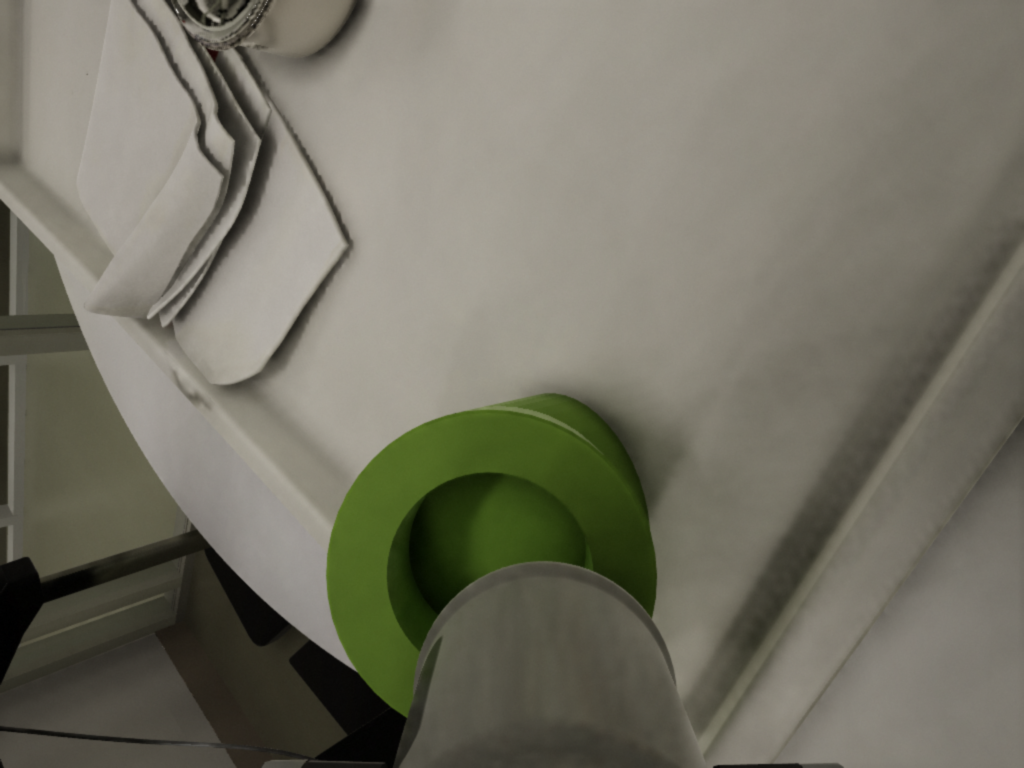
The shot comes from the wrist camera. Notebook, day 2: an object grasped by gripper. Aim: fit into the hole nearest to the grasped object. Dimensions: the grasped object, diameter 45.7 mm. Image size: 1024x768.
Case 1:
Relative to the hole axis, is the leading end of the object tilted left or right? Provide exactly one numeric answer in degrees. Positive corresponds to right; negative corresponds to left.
-1

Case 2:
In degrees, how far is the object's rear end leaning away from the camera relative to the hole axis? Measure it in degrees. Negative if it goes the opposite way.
-1

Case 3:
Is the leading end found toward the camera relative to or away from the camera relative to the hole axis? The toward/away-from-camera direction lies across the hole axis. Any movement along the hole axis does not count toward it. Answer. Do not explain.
away

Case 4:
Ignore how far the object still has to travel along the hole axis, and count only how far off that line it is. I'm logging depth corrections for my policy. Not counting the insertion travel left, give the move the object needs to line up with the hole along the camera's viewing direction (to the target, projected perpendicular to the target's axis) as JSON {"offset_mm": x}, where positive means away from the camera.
{"offset_mm": -9.9}

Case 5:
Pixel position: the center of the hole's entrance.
(489,576)

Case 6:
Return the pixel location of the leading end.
(544,689)

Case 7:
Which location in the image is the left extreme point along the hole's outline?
(387,563)

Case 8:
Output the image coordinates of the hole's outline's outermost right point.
(592,589)

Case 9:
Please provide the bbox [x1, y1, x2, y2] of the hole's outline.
[386, 472, 593, 680]

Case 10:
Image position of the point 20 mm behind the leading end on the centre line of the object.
(546,752)

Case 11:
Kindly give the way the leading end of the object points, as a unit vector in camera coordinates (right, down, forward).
[0.03, 0.02, 1.00]

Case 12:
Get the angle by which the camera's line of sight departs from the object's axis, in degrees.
24 degrees

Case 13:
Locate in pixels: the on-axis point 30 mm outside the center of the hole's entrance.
(475,625)

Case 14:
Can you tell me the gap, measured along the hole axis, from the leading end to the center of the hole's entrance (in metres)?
0.0295 m

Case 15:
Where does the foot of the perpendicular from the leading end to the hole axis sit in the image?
(476,624)

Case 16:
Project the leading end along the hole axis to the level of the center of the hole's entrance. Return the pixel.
(543,628)
